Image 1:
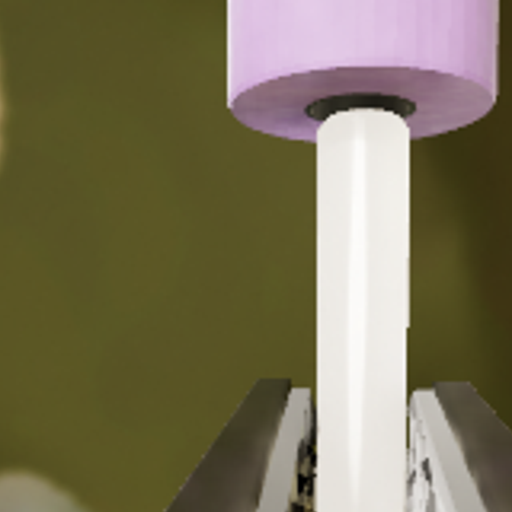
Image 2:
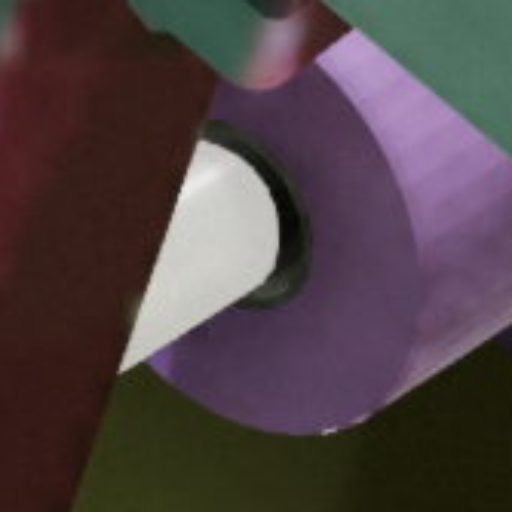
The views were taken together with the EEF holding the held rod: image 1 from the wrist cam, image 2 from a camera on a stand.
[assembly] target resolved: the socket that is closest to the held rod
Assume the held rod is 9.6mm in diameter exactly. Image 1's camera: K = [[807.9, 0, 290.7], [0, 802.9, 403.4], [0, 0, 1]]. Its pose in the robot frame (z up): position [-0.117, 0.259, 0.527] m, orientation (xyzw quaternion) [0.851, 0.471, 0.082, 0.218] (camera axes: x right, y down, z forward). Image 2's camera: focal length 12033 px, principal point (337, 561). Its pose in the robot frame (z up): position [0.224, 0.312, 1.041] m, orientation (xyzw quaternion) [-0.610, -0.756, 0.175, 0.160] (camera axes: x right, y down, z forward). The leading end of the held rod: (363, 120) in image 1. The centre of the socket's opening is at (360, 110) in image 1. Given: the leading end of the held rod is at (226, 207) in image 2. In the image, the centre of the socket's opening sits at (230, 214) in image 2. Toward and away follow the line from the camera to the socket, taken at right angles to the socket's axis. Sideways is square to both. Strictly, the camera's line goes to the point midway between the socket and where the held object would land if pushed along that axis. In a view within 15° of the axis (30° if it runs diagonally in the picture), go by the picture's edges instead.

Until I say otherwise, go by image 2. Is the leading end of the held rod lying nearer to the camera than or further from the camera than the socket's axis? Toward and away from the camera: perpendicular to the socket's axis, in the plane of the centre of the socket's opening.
Nearer
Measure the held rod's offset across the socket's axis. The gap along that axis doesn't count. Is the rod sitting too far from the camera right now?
No
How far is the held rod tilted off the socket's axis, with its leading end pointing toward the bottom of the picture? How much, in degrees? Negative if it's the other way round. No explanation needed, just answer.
0
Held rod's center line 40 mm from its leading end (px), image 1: (360, 494)
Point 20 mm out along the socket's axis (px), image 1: (359, 297)
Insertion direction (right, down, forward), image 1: [0.00, -1.00, -0.07]
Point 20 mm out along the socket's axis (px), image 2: (9, 354)
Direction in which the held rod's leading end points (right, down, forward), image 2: [0.62, -0.41, 0.67]
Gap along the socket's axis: 1.5 mm
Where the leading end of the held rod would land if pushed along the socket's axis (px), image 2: (242, 197)
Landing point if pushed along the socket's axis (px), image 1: (363, 105)
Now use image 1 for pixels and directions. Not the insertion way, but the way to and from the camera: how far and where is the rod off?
1.7 mm too close to the camera
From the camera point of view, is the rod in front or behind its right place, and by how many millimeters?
In front, 1.7 mm
